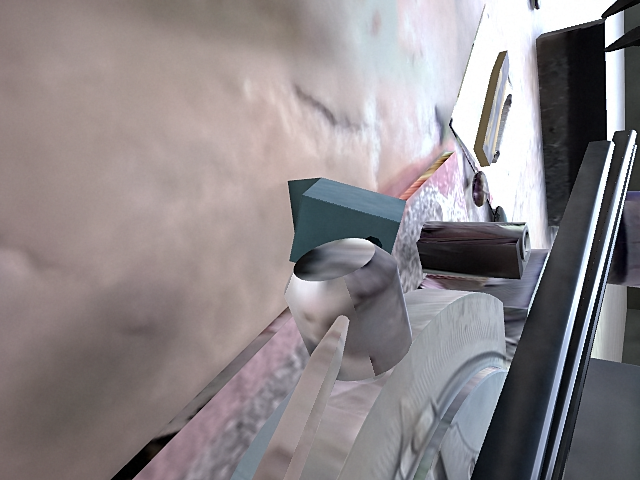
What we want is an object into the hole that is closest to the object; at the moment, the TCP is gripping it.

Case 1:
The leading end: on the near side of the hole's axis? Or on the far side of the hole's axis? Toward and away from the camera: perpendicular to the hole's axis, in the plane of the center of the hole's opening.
Near side
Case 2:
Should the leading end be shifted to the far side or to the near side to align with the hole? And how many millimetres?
2.7 mm to the far side
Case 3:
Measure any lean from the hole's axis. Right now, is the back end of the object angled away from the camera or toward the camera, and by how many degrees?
Away from the camera, 4 degrees
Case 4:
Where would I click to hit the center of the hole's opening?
(371, 246)
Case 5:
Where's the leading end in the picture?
(343, 320)
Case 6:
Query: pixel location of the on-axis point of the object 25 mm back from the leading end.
(320, 374)
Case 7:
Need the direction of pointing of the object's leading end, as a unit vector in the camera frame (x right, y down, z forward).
[0.29, -0.41, 0.87]
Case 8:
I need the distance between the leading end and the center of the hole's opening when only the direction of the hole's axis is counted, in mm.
70.3
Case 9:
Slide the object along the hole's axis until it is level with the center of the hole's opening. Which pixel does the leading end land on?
(374, 241)
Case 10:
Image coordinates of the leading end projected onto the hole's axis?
(339, 326)
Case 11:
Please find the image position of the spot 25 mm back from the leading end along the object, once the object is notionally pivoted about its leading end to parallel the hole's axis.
(323, 370)
